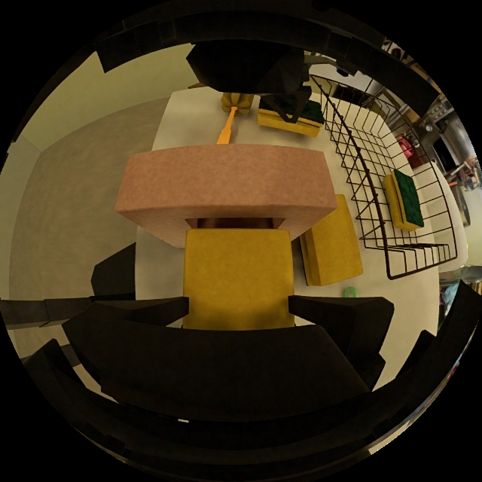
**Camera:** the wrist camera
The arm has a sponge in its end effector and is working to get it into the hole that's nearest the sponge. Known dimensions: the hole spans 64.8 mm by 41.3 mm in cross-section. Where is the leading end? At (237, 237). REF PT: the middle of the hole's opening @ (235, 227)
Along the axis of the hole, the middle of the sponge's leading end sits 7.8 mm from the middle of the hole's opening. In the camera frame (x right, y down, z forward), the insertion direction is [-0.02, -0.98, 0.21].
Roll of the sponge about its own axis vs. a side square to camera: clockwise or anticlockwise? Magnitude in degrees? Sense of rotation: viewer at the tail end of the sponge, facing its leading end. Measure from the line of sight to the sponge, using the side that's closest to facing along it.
clockwise, 1°
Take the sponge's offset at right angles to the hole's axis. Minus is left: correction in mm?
-1.7 mm
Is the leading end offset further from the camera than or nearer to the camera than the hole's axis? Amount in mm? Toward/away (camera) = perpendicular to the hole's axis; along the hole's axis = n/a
Hard to tell from this view: somewhere between 11.0 mm nearer and 0.0 mm. A closer look or another angle would help.
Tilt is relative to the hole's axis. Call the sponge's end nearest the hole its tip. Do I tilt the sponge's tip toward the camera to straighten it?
Yes.
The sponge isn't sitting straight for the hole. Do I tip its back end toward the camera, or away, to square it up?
Away
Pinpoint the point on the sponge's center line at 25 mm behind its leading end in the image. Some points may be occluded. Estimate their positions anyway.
(237, 272)
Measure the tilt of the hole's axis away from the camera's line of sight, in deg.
73°
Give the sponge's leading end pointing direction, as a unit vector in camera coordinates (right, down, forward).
[-0.01, -0.96, 0.29]
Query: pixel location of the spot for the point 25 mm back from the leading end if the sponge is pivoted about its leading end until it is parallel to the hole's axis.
(238, 272)
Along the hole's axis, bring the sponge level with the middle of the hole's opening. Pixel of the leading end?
(237, 226)
